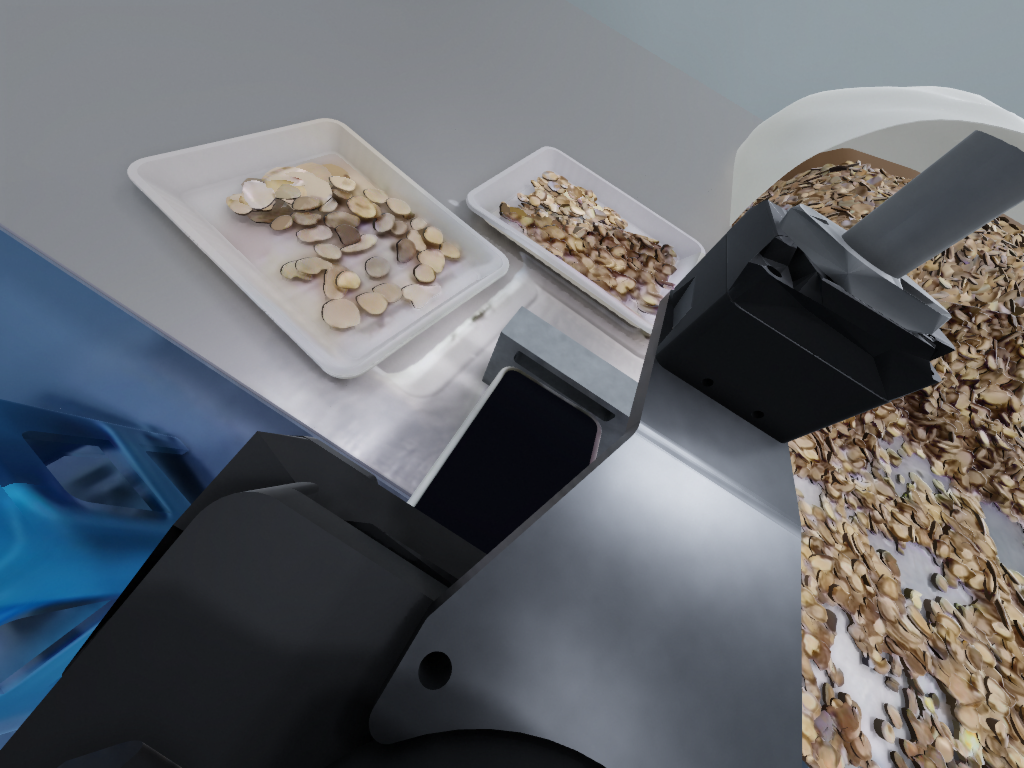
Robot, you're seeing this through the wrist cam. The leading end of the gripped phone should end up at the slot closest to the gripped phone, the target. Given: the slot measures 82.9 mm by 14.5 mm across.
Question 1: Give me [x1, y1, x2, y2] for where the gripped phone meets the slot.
[420, 280, 710, 570]
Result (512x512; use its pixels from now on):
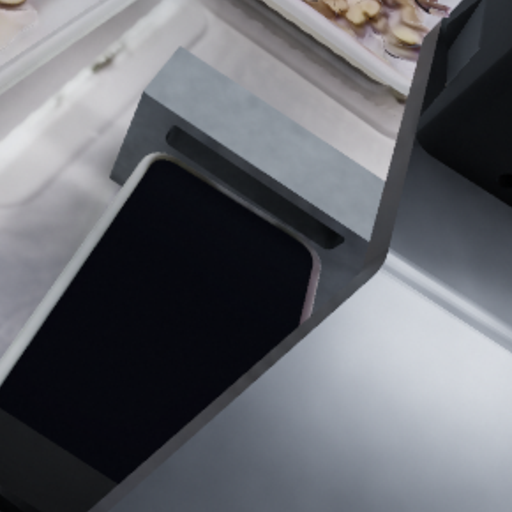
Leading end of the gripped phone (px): x=234, y=204
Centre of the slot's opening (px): x=252, y=188
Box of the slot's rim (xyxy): [163, 123, 347, 251]
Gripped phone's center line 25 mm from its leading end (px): x=216, y=244
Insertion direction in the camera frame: [0.49, -0.71, 0.50]
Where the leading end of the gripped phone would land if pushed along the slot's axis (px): x=245, y=184
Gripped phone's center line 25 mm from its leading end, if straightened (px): x=205, y=252
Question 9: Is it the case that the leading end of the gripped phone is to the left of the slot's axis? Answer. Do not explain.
Yes
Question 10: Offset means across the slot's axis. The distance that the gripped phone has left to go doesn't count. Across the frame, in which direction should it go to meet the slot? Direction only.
right
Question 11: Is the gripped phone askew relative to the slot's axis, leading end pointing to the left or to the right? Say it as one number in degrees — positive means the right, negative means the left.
-5
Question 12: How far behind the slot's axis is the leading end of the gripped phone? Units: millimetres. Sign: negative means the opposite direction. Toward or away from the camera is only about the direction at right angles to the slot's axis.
-0.2
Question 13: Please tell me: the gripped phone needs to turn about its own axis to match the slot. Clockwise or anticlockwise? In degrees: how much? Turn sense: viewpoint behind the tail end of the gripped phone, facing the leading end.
0 degrees
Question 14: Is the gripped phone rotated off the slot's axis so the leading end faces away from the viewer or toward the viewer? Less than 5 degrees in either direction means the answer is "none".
Away
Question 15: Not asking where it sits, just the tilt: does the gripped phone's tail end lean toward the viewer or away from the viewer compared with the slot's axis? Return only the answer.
Toward
